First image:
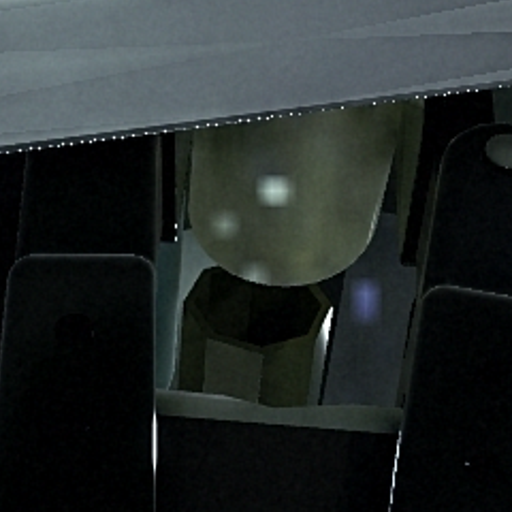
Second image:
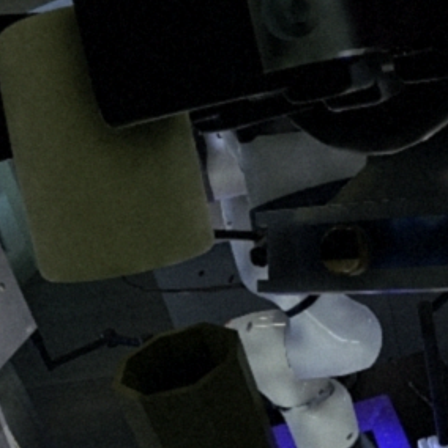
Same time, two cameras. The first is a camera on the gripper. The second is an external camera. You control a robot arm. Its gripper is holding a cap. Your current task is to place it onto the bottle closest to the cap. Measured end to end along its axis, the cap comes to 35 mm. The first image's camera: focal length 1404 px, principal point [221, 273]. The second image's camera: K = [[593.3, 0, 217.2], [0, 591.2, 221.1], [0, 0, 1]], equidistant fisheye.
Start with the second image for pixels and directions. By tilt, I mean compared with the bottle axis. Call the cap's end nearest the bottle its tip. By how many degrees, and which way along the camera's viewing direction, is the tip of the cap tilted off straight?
10° toward the camera

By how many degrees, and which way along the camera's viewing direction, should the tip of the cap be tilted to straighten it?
10° away from the camera

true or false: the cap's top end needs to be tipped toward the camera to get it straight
true

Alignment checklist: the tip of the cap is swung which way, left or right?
left

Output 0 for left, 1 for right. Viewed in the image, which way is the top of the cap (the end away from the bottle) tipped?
1

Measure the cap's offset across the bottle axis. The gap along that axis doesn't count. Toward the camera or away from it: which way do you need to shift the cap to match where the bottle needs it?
Toward

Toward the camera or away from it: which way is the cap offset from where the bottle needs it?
Away

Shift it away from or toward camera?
Toward

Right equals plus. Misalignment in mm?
-1.1 mm

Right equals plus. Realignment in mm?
1.1 mm

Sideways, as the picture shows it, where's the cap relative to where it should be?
Too far left
